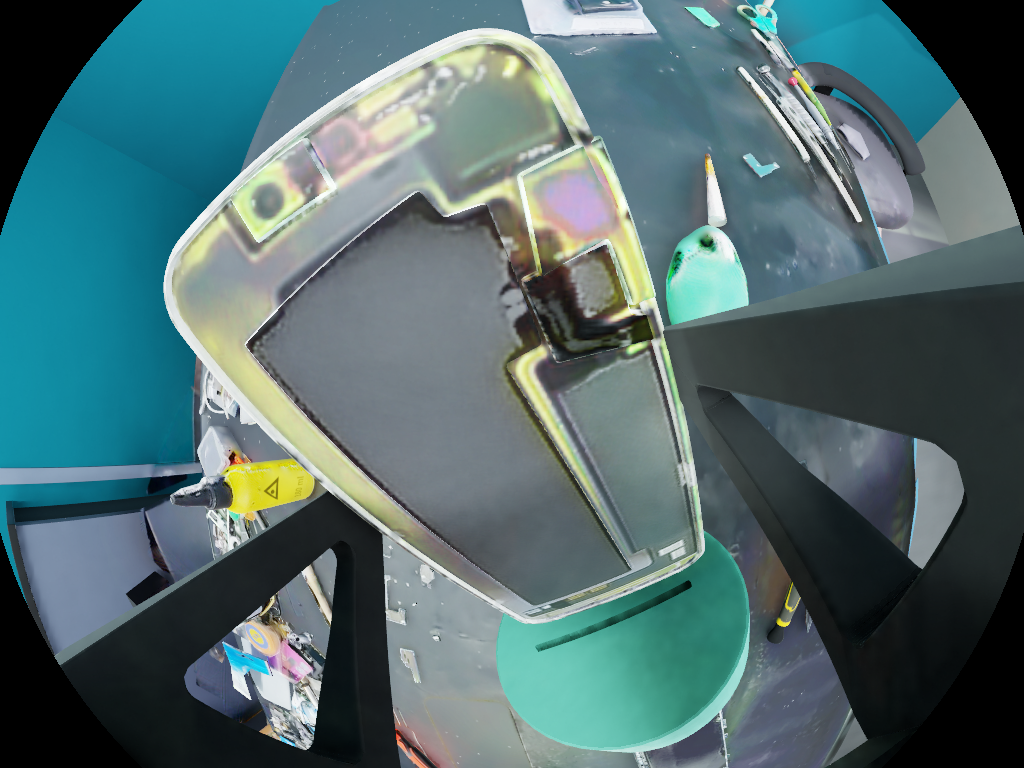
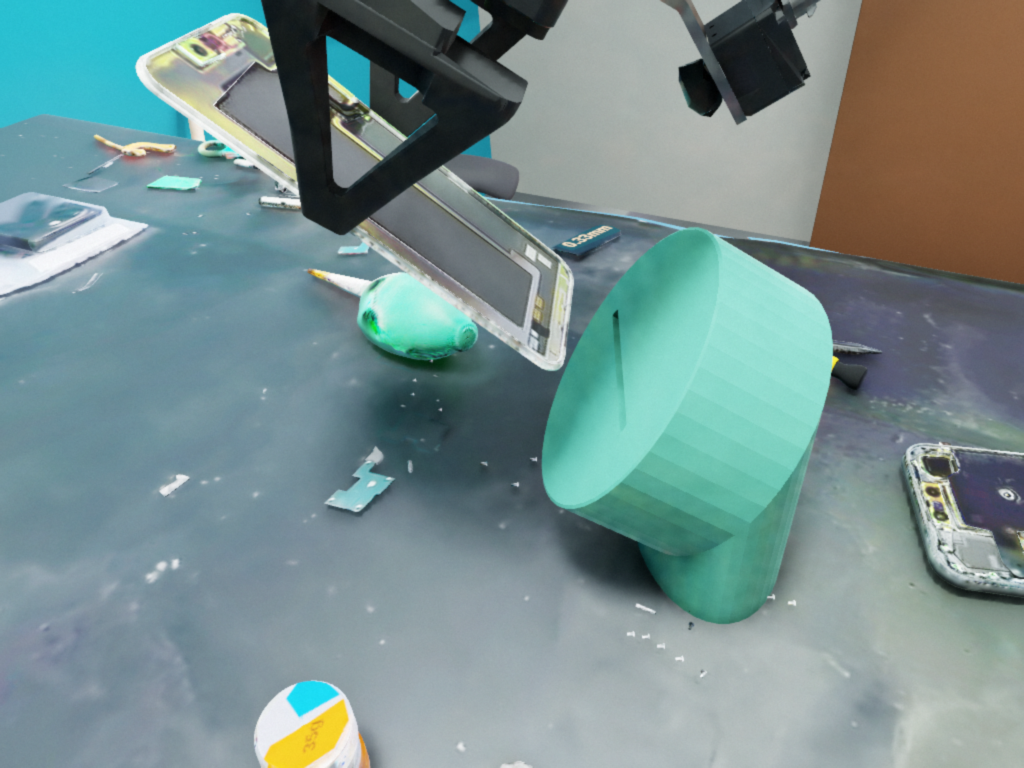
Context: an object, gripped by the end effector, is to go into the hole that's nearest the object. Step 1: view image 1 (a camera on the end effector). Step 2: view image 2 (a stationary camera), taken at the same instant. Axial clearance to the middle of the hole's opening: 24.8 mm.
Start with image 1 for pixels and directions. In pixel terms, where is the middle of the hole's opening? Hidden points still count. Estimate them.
[612, 620]
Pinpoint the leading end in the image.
[615, 596]
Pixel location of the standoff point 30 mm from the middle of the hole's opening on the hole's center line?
[589, 595]
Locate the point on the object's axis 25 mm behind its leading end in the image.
[600, 577]
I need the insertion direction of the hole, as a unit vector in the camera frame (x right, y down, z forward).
[0.49, 0.78, 0.39]
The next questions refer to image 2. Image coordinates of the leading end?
[569, 321]
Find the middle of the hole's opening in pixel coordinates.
[618, 364]
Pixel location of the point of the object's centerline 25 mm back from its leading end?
[521, 284]
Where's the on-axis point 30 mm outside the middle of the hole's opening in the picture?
[554, 331]
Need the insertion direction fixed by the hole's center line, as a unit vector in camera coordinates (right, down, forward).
[0.87, 0.42, 0.25]
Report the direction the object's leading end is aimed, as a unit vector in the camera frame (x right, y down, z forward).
[0.78, 0.55, 0.31]
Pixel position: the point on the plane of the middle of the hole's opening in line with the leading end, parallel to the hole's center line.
[621, 348]
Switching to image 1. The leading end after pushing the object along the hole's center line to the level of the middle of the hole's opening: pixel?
[631, 617]
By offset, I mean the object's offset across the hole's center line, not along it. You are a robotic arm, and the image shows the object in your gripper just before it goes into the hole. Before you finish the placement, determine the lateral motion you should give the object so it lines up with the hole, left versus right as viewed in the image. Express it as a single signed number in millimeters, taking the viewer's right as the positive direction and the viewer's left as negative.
-8.9 mm
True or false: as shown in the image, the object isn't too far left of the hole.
True
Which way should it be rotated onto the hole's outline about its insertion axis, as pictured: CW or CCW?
CCW
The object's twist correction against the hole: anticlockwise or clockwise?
The twist correction is anticlockwise.
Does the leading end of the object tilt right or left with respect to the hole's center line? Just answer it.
left
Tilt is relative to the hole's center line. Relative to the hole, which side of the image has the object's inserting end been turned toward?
Left
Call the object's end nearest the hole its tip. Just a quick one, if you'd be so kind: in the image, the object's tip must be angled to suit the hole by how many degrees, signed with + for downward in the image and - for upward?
+9°
